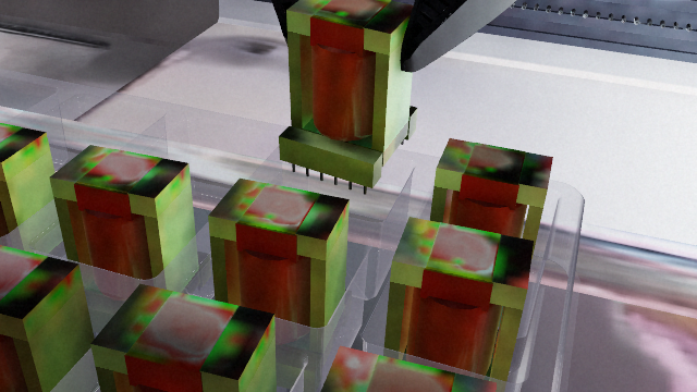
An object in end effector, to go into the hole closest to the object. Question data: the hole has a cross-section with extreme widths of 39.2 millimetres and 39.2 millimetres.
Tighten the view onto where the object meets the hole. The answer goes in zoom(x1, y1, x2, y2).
zoom(150, 0, 500, 350)
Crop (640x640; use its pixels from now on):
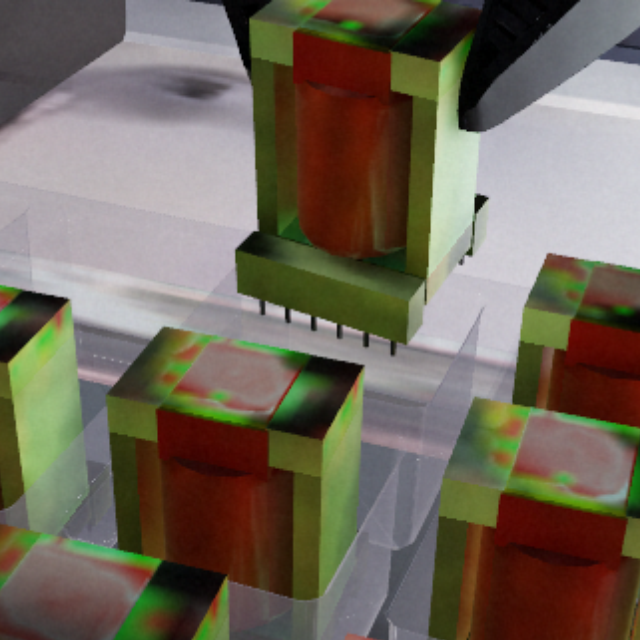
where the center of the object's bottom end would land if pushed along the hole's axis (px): (363, 314)
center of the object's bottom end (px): (365, 288)
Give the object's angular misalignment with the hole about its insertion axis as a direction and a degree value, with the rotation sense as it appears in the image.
clockwise 6 deg
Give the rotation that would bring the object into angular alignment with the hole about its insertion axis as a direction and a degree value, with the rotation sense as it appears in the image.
anticlockwise 6 deg
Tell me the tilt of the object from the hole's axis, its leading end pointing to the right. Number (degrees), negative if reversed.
1
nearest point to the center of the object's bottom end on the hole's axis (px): (353, 299)
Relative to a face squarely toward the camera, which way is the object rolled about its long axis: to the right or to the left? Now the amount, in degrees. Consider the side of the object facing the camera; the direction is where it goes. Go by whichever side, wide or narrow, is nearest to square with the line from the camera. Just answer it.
left, 25°
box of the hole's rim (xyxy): [201, 255, 490, 410]
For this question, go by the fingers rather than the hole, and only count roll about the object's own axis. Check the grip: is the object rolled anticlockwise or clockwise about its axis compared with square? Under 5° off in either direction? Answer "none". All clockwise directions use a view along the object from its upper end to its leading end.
clockwise
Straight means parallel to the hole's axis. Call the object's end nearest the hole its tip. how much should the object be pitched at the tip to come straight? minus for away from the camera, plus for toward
+6°
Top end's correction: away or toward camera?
away
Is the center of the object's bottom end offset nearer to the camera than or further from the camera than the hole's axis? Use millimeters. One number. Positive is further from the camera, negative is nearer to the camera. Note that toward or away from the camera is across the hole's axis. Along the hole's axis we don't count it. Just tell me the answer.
4.1
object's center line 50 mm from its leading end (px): (370, 27)
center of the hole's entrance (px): (352, 325)
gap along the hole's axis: 5.6 mm
